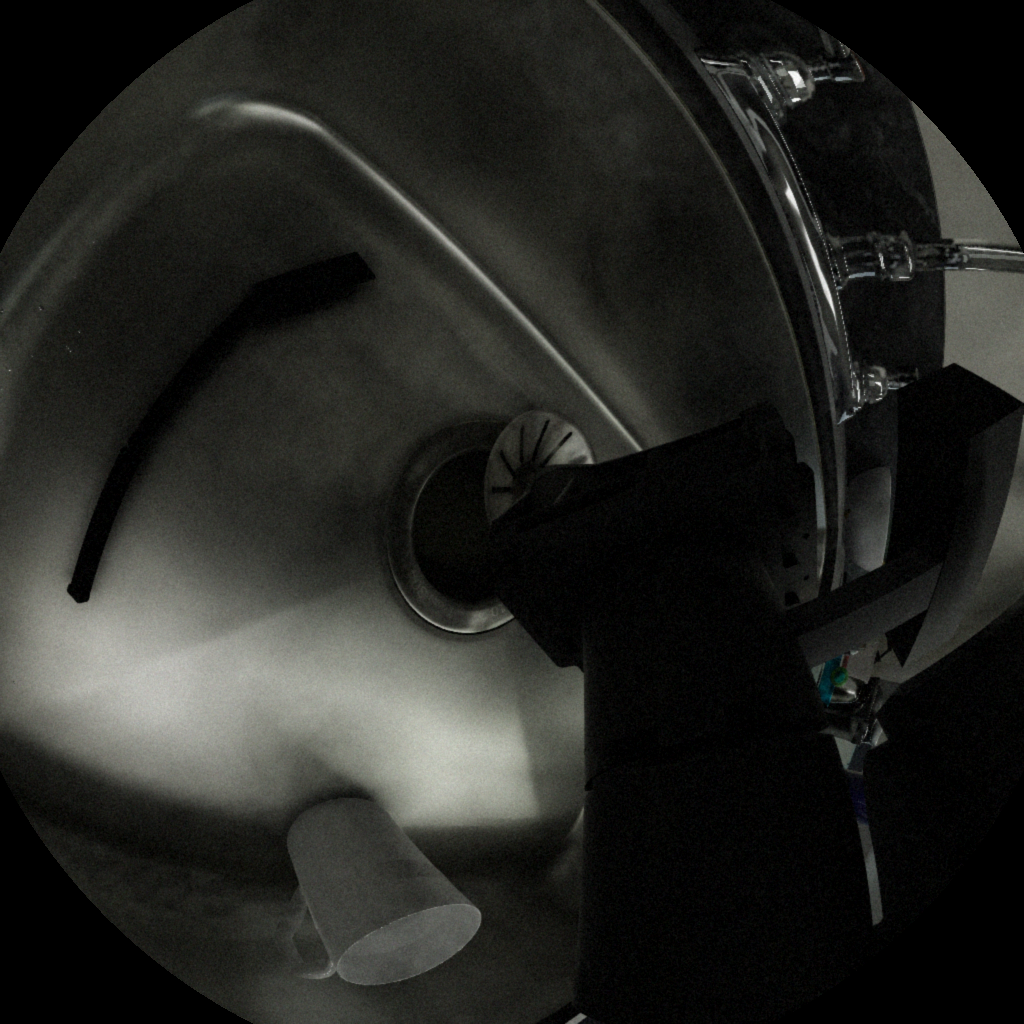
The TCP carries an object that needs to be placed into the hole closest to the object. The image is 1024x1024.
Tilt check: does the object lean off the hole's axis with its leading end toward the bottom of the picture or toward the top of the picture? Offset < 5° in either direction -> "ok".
ok
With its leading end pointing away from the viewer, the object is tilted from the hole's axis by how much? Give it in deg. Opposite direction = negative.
-1
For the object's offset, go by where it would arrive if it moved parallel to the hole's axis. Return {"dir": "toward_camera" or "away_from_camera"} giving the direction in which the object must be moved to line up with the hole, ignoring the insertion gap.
{"dir": "toward_camera"}
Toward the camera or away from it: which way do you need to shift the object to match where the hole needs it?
Toward
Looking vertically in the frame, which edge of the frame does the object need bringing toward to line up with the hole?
The bottom edge
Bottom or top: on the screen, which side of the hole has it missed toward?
top
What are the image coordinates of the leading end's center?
(530, 487)
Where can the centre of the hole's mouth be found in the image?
(488, 530)
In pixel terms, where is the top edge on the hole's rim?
(503, 418)
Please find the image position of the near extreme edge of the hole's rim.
(382, 521)
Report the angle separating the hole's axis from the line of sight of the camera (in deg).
37
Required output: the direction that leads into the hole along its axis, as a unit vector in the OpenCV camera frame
[-0.64, -0.08, 0.77]
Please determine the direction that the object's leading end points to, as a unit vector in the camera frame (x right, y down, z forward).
[-0.65, -0.08, 0.76]
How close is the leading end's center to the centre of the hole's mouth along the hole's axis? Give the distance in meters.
0.009 m
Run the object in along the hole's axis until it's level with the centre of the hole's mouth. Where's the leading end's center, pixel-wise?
(519, 487)
